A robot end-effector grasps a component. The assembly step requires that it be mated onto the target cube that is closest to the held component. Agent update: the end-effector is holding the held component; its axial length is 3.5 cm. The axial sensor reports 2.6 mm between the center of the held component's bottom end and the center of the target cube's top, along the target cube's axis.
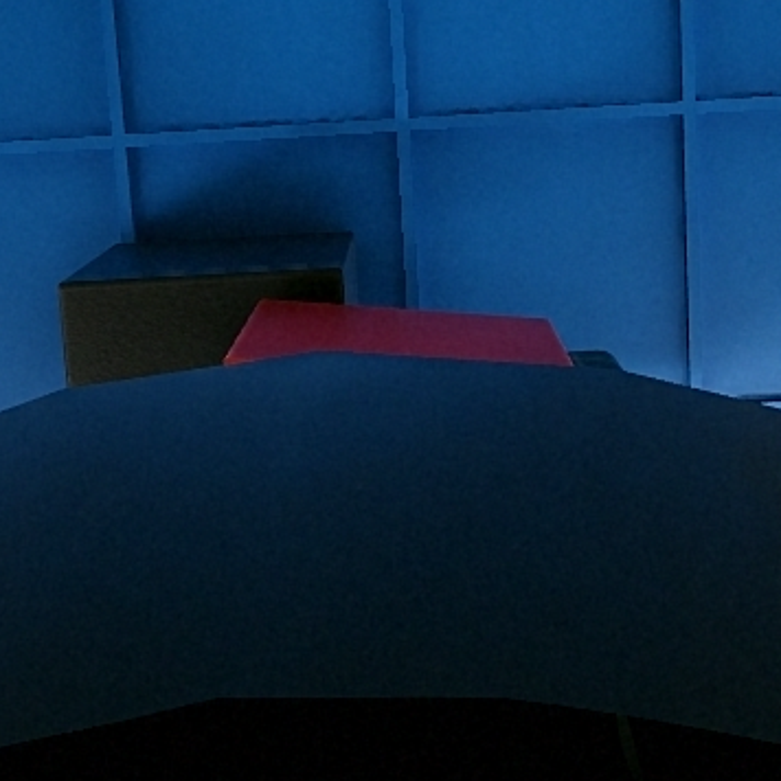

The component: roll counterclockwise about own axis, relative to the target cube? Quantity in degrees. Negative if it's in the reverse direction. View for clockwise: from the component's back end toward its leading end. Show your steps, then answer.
Across its leading end, its midline runs from [251, 439] to [538, 459]
Matched to the target cube, that would run from [251, 456] to [538, 442]
So it's rolled about 7° clockwise
Answer: -7

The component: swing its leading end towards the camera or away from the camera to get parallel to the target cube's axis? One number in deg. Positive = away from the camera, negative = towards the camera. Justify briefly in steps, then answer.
If it were straight, the component would be seen about 16° from end-on
It's seen about 15° from end-on
Its back end leans 16 - 15 = 1° towards the camera, so its leading end points away from the camera
Answer: -1

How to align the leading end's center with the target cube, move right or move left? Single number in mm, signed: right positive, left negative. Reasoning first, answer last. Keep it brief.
Leading end at [395, 449], target cube at [209, 415]
Gap along the axis ≈ 2.6 mm
Pushed straight on, it lands at [395, 443]
Its miss has a component of 186.2 px right
Scale that way ≈ 8.11 px/mm
Offset = 186.2 / 8.11 = 23.0 mm
Answer: -23.0
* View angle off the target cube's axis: 17°
